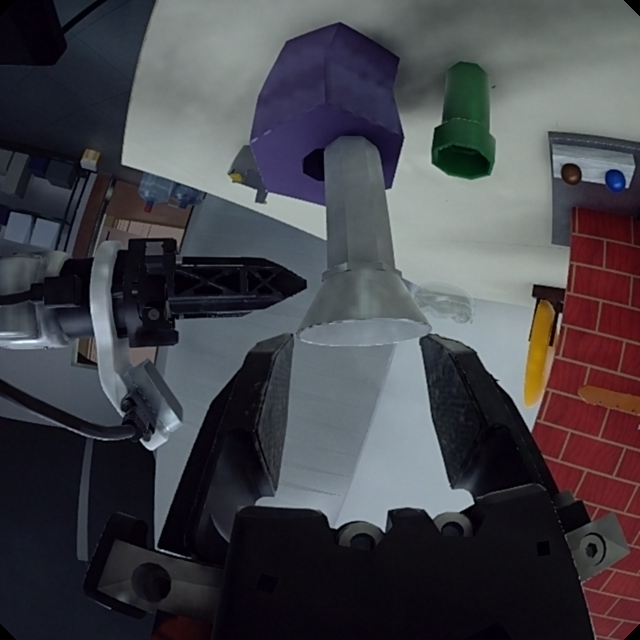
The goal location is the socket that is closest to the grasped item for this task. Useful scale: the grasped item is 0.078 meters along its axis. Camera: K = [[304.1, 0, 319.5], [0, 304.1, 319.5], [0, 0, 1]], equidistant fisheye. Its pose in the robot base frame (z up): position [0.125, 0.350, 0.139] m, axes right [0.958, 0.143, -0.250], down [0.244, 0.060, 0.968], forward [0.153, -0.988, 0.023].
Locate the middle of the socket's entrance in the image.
(328,165)
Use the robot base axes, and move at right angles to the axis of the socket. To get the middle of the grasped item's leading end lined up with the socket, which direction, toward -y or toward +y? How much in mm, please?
-y, 11 mm
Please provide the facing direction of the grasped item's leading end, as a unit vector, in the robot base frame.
[-0.21, -0.30, -0.93]
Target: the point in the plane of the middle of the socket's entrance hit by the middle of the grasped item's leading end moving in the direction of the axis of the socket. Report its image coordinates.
(350,150)
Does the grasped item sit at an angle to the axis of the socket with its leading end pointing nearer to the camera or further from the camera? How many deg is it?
Further, 1 degree
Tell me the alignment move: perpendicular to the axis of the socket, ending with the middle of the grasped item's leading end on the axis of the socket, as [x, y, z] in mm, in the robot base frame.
[-6.8, -11.0, 4.7]
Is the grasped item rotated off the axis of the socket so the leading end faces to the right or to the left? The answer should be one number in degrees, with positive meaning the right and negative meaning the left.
0
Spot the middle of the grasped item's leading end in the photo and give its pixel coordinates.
(350,152)
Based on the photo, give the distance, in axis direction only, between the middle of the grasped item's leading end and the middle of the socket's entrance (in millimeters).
1 mm
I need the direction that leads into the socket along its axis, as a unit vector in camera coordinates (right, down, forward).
[-0.01, -0.98, 0.21]
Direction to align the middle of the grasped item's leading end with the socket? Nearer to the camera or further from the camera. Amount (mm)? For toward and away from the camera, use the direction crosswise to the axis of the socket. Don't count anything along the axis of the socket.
Further, 9 mm
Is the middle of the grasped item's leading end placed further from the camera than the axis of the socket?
No
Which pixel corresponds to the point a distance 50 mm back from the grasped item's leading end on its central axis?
(359,255)
